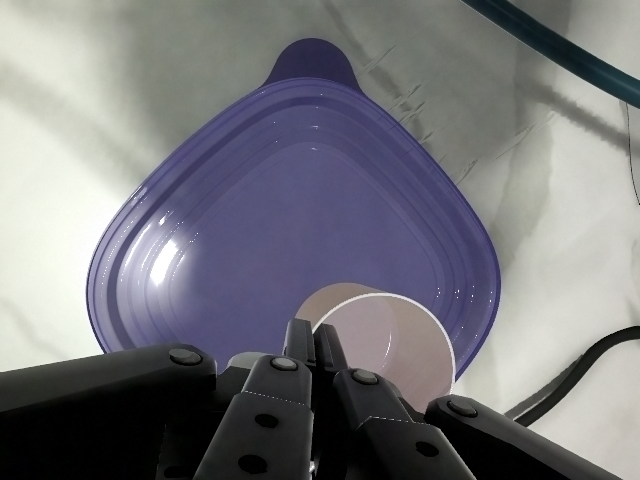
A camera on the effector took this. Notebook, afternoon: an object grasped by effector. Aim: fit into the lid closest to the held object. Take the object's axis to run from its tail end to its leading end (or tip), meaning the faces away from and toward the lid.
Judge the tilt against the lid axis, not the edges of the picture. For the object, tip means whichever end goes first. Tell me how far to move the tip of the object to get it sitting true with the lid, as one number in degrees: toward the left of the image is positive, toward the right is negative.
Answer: 2°

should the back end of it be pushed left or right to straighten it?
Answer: right

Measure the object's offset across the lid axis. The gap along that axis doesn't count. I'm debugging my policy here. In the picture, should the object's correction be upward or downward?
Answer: Upward

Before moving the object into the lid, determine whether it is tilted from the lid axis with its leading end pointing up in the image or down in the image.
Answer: down

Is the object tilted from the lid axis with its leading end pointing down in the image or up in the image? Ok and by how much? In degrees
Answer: down, 2 deg

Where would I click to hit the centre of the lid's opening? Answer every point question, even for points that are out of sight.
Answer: (313, 293)

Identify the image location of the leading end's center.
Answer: (343, 336)

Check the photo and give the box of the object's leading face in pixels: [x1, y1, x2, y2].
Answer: [290, 283, 394, 389]

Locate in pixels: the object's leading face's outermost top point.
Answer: (343, 283)

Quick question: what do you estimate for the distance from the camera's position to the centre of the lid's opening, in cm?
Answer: 19.1 cm

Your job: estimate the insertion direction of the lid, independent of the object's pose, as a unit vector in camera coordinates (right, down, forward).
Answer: [-0.19, -0.05, 0.98]

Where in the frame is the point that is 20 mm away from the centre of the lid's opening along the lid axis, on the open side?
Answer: (322, 302)

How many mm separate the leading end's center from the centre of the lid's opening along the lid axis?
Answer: Unclear from nearly end-on: about 7 to 27 mm. A side view would settle it.

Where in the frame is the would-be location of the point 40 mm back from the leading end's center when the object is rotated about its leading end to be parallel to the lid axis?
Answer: (375, 371)

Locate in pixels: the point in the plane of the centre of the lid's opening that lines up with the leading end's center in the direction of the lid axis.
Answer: (332, 323)
